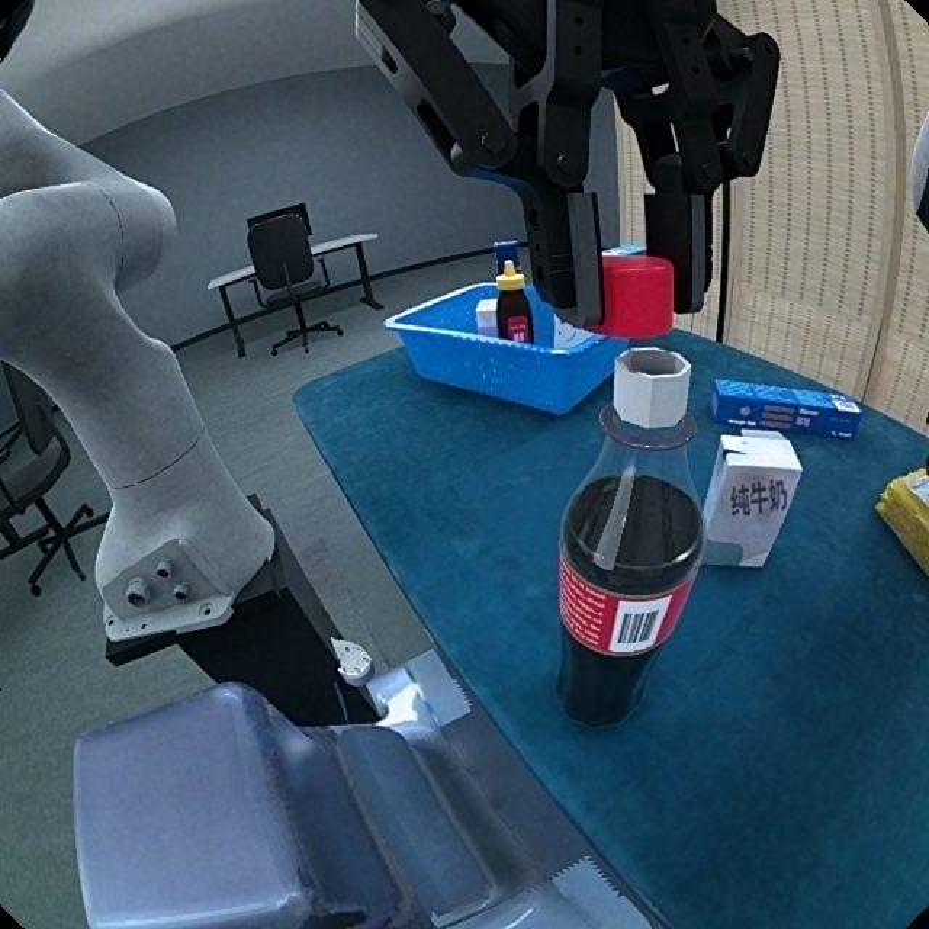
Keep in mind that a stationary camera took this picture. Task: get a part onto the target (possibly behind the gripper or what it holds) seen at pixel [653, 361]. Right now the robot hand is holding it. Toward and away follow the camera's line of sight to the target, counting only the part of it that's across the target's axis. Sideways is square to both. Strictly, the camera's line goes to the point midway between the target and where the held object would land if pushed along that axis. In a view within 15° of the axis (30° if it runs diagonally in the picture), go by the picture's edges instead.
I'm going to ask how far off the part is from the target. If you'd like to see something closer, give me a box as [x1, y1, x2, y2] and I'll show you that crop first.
[520, 210, 750, 440]
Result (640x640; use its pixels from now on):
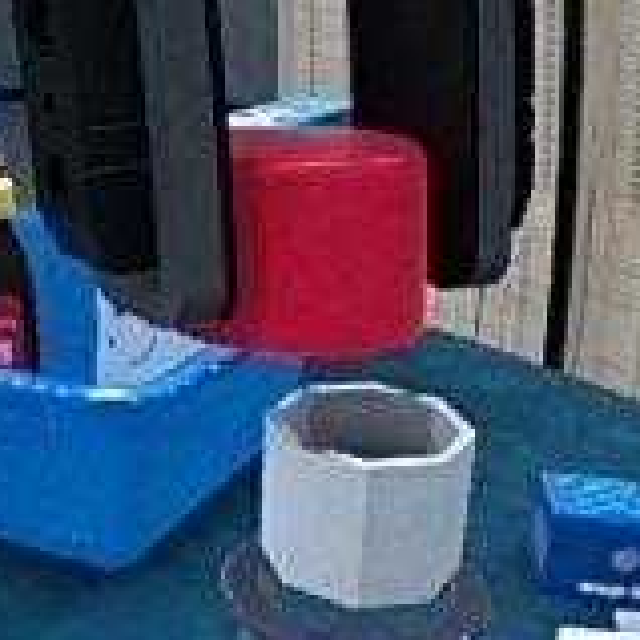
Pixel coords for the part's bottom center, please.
(294, 315)
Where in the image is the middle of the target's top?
(370, 421)
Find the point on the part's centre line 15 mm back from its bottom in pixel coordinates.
(290, 185)
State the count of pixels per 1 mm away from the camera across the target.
3.4
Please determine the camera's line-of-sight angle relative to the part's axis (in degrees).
74°
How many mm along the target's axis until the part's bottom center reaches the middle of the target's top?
11.6 mm
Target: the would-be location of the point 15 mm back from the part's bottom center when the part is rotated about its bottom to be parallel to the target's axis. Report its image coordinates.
(294, 186)
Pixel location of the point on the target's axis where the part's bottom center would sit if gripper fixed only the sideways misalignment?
(375, 326)
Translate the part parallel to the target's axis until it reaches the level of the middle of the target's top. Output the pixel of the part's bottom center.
(292, 409)
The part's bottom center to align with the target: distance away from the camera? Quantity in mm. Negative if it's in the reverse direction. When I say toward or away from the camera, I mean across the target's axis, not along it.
-1.8
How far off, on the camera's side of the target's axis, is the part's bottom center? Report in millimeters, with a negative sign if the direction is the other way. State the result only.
-1.8
